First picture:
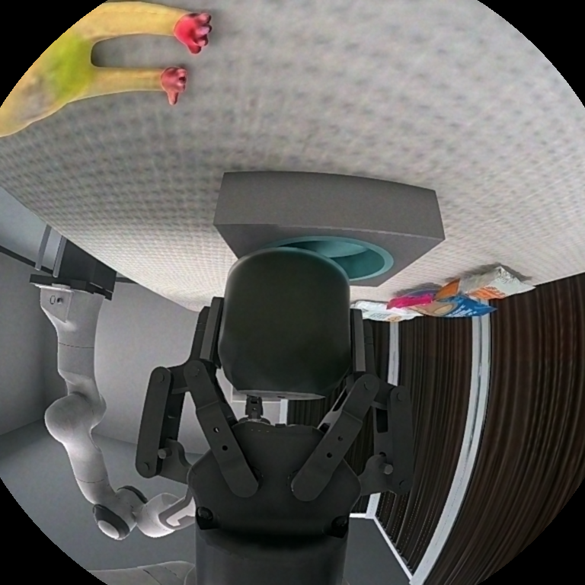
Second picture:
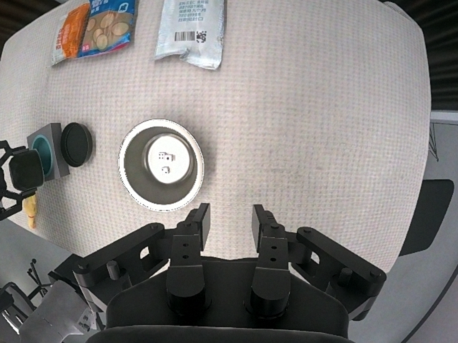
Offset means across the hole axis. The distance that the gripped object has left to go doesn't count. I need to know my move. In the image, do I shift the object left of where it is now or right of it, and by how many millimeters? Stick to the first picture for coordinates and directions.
Right of it, 21.1 mm
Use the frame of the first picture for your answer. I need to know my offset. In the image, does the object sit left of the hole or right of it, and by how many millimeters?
Left of it, 21.1 mm
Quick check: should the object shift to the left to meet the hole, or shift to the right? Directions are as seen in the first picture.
It should shift to the right.
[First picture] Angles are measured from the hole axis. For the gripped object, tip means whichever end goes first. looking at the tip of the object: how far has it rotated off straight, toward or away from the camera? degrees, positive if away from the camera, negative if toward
+19°
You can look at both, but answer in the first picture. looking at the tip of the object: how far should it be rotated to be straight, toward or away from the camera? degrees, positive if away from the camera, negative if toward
-19°
